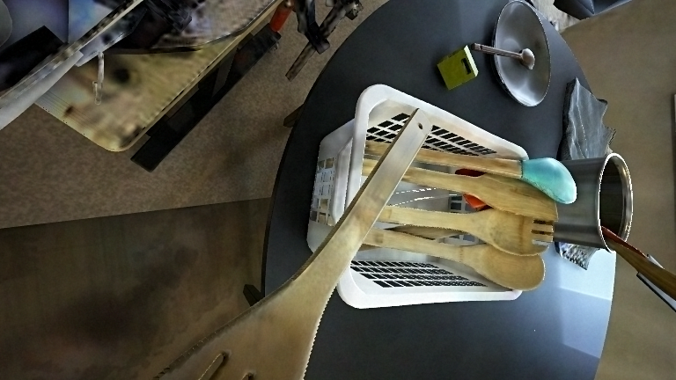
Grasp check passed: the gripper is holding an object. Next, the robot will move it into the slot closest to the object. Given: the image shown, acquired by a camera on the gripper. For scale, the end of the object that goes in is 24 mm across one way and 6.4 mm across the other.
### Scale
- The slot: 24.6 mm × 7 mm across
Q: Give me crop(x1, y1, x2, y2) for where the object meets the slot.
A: crop(410, 40, 560, 190)
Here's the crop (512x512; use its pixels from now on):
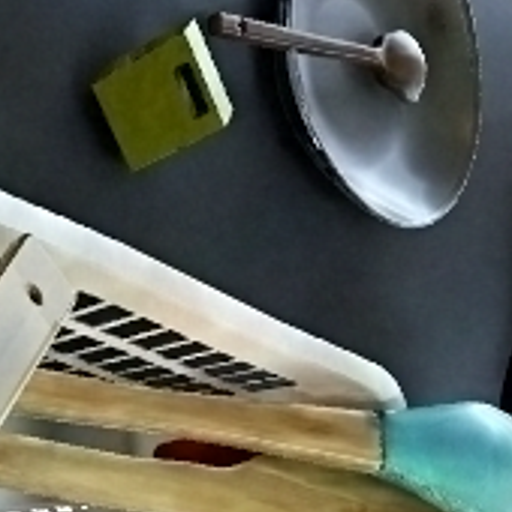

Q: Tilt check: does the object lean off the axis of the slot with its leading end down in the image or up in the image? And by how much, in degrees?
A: Up, 3.9°

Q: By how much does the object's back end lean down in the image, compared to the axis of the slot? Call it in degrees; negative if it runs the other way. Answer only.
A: 3.9

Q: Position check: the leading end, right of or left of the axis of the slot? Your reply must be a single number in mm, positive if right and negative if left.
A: -10.6

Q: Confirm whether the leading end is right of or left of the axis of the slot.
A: Left

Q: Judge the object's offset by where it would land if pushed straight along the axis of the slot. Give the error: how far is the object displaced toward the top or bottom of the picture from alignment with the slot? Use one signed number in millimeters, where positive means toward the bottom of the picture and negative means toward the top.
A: -2.2 mm

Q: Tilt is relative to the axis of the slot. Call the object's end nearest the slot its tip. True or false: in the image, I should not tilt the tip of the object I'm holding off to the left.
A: False

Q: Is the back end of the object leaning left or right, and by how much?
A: Left, 2.8°
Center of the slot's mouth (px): [191, 91]
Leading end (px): [47, 268]
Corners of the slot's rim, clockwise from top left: [171, 69], [188, 60], [210, 112], [194, 120]
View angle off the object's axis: 28.6°
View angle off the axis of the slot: 13.0°
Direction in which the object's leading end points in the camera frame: [0.50, -0.59, 0.63]
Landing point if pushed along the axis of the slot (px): [167, 82]
